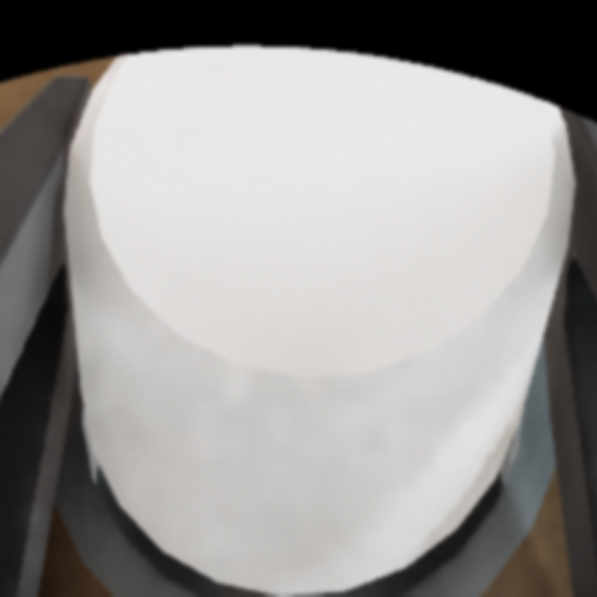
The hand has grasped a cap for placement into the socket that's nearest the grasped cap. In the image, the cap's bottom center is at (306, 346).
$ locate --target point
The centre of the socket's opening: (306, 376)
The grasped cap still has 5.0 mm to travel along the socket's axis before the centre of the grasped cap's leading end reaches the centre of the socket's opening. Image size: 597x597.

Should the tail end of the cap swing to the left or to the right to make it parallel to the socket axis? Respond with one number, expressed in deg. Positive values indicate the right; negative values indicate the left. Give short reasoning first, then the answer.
Bottom at (306, 346)
20 mm back along its center line: (317, 216)
If it were straight, that would be at (315, 198)
The difference has a component of 2.9 px to the right
At about 13.58 px/mm, that's 2.9 / 13.58 = 0.2 mm
Its tail end leans asin(0.2 / 20) = 1° that way, so its bottom points to the left
Answer: -1
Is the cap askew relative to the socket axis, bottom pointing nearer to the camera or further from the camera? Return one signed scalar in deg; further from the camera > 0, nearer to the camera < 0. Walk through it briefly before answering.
If it were straight, the cap would be seen about 31° from end-on
It's seen about 26° from end-on
Its tail end leans 31 - 26 = 5° nearer to the camera, so its bottom points further from the camera
Answer: 5
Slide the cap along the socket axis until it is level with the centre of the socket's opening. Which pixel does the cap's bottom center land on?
(304, 379)
